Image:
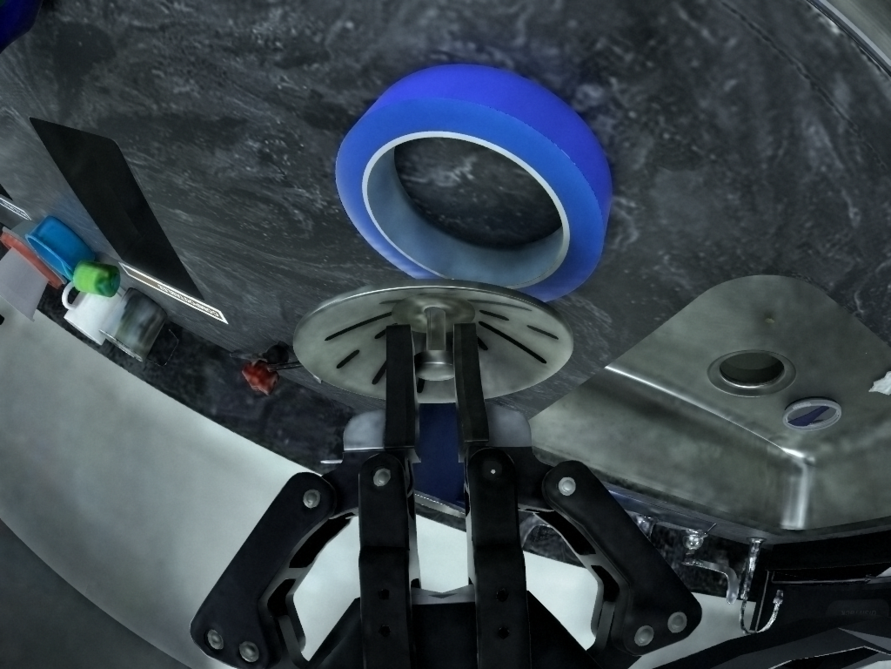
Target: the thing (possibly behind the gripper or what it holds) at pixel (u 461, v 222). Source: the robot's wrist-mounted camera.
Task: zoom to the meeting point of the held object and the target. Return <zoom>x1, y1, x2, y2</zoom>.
<zoom>250, 10, 670, 430</zoom>
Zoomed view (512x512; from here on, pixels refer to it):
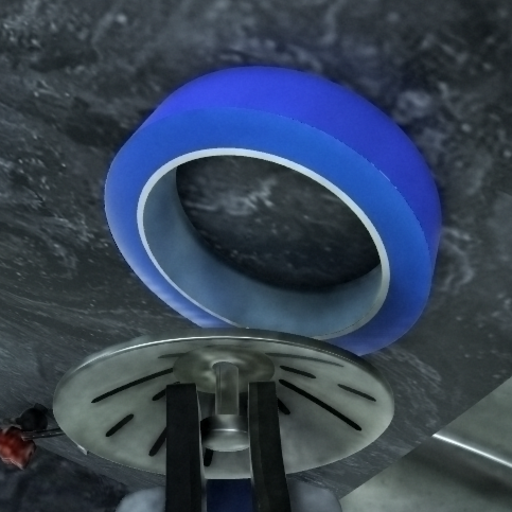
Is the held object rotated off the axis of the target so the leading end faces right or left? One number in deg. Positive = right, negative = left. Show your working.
Leading end at (223,365)
20 mm back along its center line: (223,435)
If it were straight, that would be at (194,430)
The difference has a component of 28.1 px right
At about 4.02 px/mm, that's 28.1 / 4.02 = 7.0 mm
Its rear end leans asin(7.0 / 20) = 20° that way, so its leading end points left
Final answer: -20
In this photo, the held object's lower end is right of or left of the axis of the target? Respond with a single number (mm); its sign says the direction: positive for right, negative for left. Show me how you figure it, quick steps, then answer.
Leading end at (223,365), target at (257,258)
Gap along the axis ≈ 38.7 mm
Pushed straight in, it lands at (268,262)
Its miss has a component of 11.7 px right
Scale that way ≈ 3.31 px/mm
Offset = 11.7 / 3.31 = 3.5 mm
Final answer: 3.5
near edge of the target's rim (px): (296,170)
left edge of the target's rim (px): (143,210)
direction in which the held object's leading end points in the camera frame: [-0.02, -0.90, 0.44]
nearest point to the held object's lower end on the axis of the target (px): (210,361)
